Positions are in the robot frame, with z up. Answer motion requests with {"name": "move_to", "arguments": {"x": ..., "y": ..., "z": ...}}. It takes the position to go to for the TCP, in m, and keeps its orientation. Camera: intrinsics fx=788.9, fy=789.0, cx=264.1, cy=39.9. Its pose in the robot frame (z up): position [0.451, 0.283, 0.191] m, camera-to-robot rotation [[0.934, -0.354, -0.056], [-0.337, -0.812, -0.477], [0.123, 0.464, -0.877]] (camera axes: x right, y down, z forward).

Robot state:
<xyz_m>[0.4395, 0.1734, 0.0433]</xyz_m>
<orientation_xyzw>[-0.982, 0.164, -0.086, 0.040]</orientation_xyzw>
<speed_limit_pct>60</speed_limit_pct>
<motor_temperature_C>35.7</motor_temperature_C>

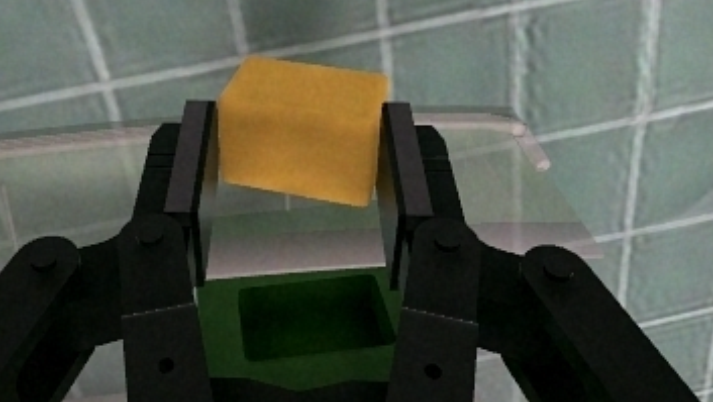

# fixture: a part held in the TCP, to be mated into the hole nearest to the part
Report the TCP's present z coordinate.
0.0433
